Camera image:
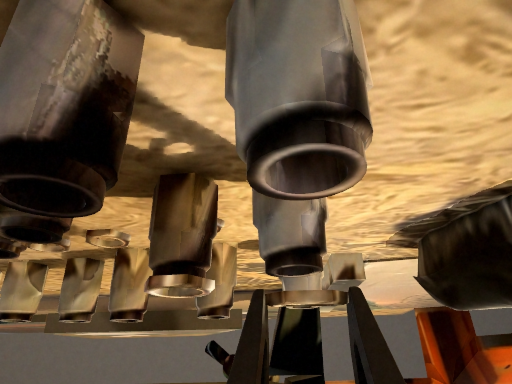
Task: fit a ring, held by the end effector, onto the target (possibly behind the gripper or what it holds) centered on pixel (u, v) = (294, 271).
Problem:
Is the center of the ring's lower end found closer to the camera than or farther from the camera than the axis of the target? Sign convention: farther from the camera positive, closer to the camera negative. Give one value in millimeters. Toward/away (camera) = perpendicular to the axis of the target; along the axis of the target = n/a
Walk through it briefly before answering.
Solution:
Leading end at (306, 293), target at (294, 271)
Gap along the axis ≈ 8.8 mm
Pushed straight on, it lands at (304, 267)
Its miss has a component of 3.0 px closer to the camera
Scale that way ≈ 0.65 px/mm
Offset = 3.0 / 0.65 = 4.6 mm
Answer: -4.6

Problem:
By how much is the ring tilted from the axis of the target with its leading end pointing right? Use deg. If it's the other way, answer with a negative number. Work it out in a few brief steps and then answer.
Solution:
Leading end at (306, 293)
10 mm back along its center line: (308, 324)
If it were straight, that would be at (308, 324)
The difference has a component of 0.5 px left
At about 3.04 px/mm, that's 0.5 / 3.04 = 0.2 mm
Its back end leans asin(0.2 / 10) = 1° that way, so its leading end points right
Answer: 1

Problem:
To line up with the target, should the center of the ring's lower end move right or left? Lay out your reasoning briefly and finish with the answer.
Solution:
Leading end at (306, 293), target at (294, 271)
Gap along the axis ≈ 8.8 mm
Pushed straight on, it lands at (304, 267)
Its miss has a component of 10.1 px right
Scale that way ≈ 2.79 px/mm
Offset = 10.1 / 2.79 = 3.6 mm
Answer: left

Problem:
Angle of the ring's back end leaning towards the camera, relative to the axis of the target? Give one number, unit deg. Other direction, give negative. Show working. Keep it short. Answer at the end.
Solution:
If it were straight, the ring would be seen about 80° from end-on
It's seen about 86° from end-on
Its back end leans 86 - 80 = 6° farther from the camera, so its leading end points closer to the camera
Answer: -6

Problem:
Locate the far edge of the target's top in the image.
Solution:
(294, 277)

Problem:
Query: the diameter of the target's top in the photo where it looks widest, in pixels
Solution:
58

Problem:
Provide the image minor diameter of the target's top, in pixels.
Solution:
13

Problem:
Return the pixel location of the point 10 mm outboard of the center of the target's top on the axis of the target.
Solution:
(296, 299)

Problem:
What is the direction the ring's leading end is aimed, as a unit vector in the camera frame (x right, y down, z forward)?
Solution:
[-0.02, -0.94, 0.35]

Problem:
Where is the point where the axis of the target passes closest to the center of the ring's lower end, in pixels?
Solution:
(295, 296)

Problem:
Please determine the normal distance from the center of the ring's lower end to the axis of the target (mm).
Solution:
5.9
